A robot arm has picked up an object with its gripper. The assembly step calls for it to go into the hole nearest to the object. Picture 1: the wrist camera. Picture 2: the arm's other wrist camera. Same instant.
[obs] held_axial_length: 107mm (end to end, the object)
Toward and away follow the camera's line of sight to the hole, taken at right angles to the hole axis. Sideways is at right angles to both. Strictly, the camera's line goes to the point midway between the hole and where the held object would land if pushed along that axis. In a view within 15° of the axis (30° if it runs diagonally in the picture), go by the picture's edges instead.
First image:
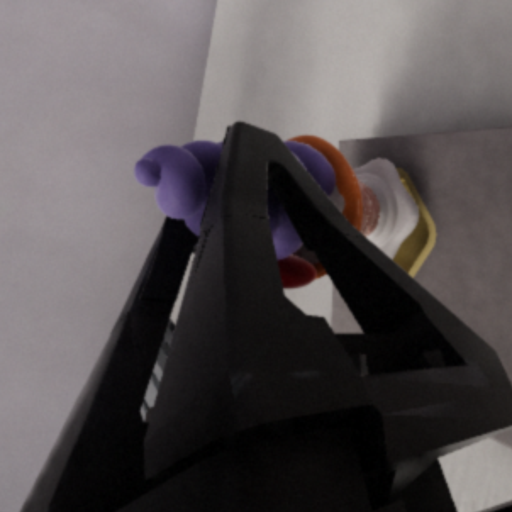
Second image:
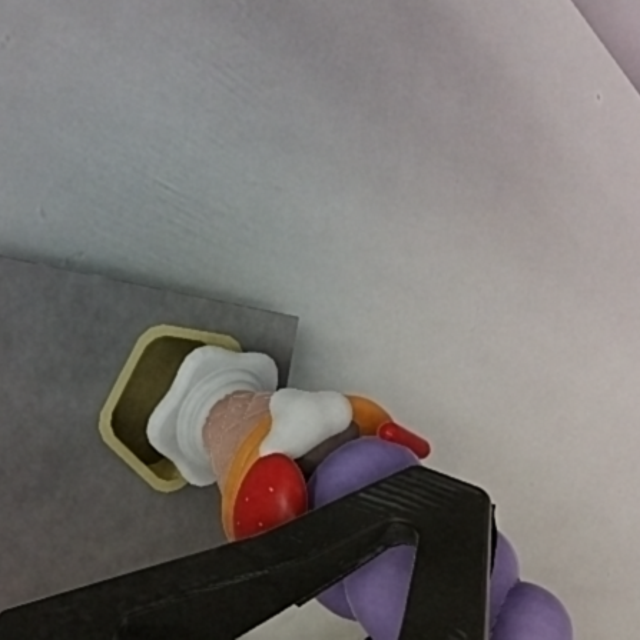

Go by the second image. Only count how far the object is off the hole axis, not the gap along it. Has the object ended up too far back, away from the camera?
Yes
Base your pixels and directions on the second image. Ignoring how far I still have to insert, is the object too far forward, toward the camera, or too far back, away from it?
It's too far back.
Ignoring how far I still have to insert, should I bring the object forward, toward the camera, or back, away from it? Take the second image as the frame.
I should bring it forward.
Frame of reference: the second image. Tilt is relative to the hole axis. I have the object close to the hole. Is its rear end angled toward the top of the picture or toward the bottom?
Bottom
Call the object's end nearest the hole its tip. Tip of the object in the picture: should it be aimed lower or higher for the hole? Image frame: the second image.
lower
